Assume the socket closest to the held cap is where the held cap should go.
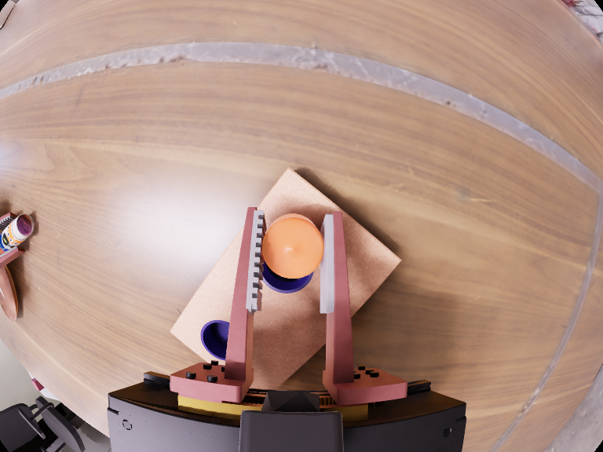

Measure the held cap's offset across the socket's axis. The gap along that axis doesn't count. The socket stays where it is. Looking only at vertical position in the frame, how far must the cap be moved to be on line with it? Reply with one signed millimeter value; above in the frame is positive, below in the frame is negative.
-15.6 mm

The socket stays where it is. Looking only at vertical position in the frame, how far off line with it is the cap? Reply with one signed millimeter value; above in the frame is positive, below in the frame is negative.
+15.6 mm

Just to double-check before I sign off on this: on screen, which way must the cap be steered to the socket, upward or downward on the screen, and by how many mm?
Downward, 15.6 mm

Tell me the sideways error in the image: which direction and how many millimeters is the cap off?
Right, 4.5 mm

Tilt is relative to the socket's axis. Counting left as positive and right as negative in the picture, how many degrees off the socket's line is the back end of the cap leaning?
-5°

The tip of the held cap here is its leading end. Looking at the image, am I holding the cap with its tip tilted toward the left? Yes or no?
Yes

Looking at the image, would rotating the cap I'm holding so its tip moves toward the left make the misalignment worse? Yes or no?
Yes
